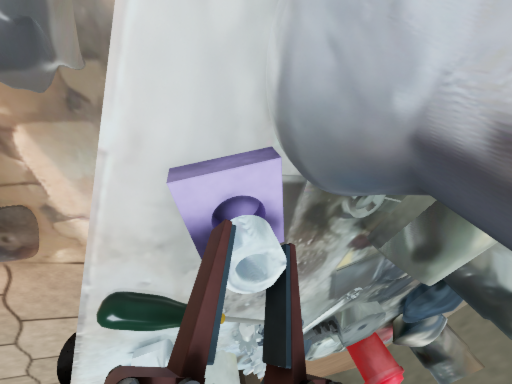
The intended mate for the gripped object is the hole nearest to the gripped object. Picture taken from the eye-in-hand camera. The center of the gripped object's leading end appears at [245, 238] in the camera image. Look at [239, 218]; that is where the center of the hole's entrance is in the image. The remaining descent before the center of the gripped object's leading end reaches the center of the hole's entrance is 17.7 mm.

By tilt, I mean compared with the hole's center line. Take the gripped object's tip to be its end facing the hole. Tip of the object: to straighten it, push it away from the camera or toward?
Toward
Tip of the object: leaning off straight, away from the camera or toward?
Away
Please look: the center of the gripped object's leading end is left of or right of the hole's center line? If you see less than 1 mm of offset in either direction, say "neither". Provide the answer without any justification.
neither
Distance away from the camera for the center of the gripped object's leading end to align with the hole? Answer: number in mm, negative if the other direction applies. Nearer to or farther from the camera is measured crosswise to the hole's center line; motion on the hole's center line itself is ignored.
-3.7
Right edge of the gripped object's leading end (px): [271, 230]
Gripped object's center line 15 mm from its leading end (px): [250, 254]
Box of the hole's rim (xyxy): [211, 195, 265, 237]
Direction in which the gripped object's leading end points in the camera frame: [-0.23, -0.41, 0.88]
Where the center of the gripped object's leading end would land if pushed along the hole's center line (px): [240, 221]
